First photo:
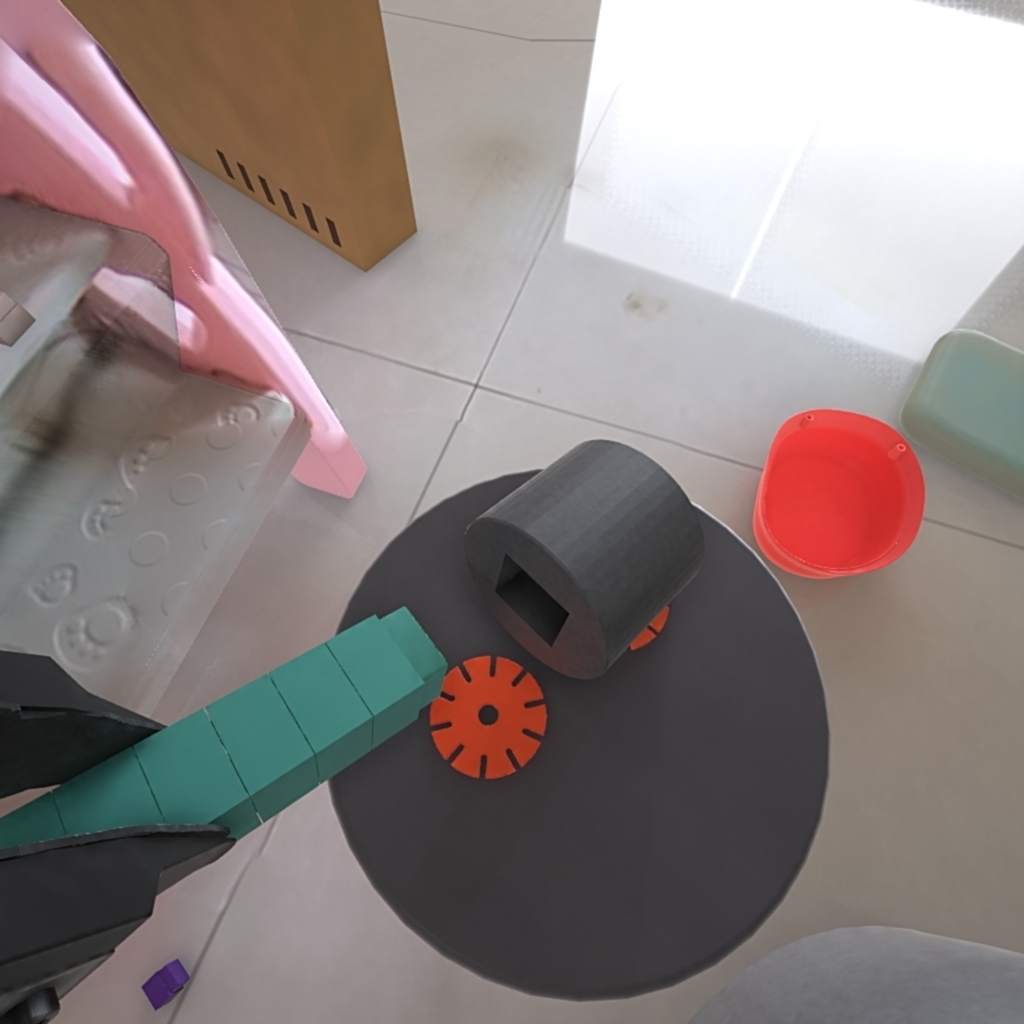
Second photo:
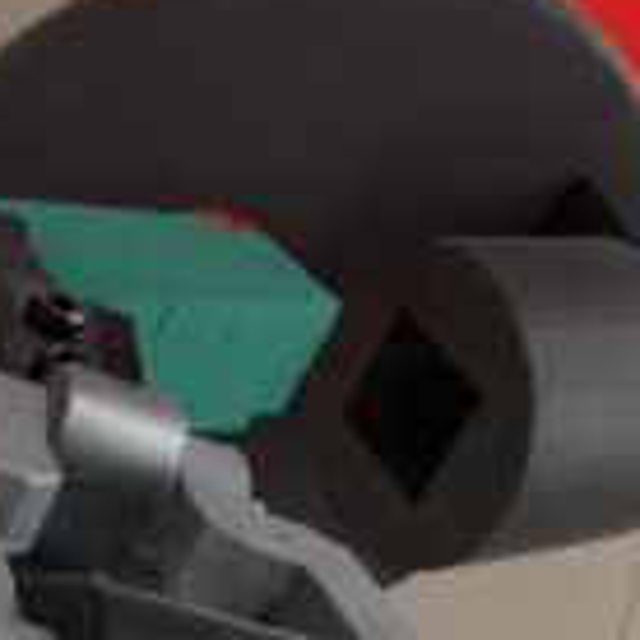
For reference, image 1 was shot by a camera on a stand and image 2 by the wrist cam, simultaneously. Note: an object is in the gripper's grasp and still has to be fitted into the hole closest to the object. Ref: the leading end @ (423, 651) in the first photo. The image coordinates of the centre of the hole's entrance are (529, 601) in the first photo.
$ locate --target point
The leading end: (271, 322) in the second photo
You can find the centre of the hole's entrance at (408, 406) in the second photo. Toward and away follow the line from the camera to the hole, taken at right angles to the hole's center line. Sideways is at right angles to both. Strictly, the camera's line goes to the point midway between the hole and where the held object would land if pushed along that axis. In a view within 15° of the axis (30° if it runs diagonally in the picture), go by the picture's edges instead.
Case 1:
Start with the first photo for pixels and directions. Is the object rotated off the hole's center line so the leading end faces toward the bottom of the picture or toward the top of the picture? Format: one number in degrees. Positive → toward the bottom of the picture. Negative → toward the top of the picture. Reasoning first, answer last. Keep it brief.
Leading end at (423, 651)
50 mm back along its center line: (216, 778)
If it were straight, that would be at (235, 807)
The difference has a component of 34.2 px toward the top of the picture
At about 4.91 px/mm, that's 34.2 / 4.91 = 7.0 mm
Its rear end leans asin(7.0 / 50) = 8° that way, so its leading end points toward the bottom of the picture
Answer: 8
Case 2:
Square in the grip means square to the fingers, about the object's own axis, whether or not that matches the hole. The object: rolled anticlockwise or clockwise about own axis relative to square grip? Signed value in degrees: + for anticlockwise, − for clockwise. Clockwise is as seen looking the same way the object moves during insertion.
1
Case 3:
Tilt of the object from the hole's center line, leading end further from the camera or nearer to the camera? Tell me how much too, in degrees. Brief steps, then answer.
If it were straight, the object would be seen about 76° from end-on
It's seen about 72° from end-on
Its rear end leans 76 - 72 = 4° nearer to the camera, so its leading end points further from the camera
Answer: further, 4°
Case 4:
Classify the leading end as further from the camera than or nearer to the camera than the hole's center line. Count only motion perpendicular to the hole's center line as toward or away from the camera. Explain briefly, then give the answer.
The first photo: leading end at (423, 651), hole at (529, 601)
The second photo: leading end at (271, 322), hole at (408, 406)
Let g be the gap along the axis, d the offset away from the first photo's camera, and s the offset downward in the first photo
s ≈ -7.7 mm
In the first photo it looks 27.9 mm out along the axis: 0.91 g + 0.42 d + 0.01 s = 27.9
In the second photo it looks -13.0 mm across the axis (down is positive): -0.84 d + 0.55 s = -13.0
Solving: g = 25.9 mm, d = 10.4 mm
Answer: further
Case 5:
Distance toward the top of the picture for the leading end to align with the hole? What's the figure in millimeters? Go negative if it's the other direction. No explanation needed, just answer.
-7.7
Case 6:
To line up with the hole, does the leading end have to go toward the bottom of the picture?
yes
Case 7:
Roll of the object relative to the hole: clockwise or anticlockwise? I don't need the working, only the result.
anticlockwise
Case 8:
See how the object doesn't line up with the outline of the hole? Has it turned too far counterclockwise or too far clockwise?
counterclockwise
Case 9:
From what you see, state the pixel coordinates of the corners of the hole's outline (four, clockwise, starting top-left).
(505, 552), (569, 613), (551, 647), (494, 591)
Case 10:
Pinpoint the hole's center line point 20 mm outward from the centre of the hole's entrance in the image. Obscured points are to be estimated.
(471, 652)
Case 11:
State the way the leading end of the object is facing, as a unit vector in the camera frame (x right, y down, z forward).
[0.75, -0.38, 0.53]
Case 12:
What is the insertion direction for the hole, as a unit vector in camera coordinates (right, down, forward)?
[0.70, -0.53, 0.48]
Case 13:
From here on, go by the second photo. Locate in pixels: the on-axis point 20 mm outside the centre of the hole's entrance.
(305, 413)
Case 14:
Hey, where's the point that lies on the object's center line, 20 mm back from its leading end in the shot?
(169, 320)
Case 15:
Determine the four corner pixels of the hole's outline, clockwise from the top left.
(401, 305), (481, 395), (415, 507), (341, 414)
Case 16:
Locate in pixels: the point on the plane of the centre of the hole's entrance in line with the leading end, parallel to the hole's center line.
(408, 318)
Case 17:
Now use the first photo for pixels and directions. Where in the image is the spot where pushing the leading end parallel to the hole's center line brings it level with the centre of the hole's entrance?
(497, 589)
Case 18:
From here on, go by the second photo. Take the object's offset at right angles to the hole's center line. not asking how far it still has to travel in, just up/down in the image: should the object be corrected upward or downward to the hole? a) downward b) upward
a
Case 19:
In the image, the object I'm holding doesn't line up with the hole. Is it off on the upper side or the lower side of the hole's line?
upper
